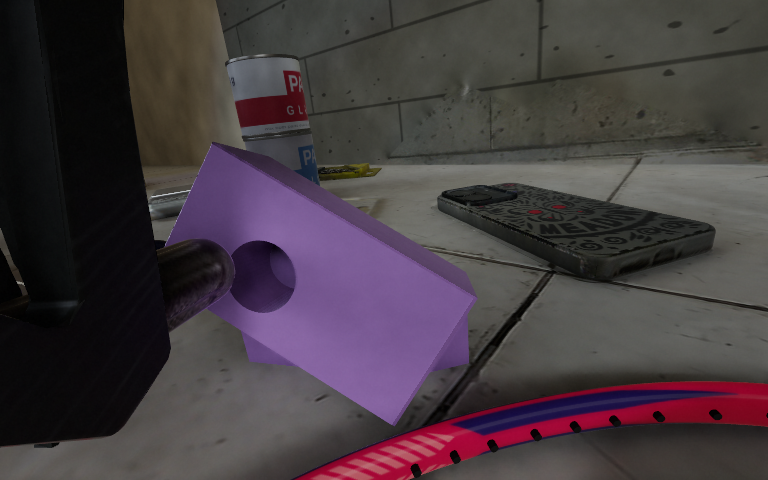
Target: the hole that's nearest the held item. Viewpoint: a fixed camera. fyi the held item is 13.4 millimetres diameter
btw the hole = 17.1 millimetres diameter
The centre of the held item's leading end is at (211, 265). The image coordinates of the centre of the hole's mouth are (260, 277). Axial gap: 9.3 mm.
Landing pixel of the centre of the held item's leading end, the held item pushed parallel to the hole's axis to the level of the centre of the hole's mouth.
(235, 258)

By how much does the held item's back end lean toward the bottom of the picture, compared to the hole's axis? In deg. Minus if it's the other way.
7

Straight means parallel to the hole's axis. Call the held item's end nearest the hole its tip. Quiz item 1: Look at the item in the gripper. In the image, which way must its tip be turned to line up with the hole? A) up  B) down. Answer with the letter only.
B

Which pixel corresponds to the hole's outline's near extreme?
(293, 265)

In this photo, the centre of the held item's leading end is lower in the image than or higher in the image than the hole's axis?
Higher

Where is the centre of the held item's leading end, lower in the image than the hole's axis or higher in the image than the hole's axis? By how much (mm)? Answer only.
6 mm higher

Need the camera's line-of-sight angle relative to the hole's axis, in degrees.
30

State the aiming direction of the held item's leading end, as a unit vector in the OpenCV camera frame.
[0.14, -0.23, 0.96]

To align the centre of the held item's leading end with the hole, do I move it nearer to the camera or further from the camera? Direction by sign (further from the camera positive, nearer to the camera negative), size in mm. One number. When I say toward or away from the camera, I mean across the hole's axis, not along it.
-4

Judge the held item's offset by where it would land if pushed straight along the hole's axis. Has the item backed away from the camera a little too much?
Yes

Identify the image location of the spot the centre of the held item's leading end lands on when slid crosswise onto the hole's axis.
(238, 286)
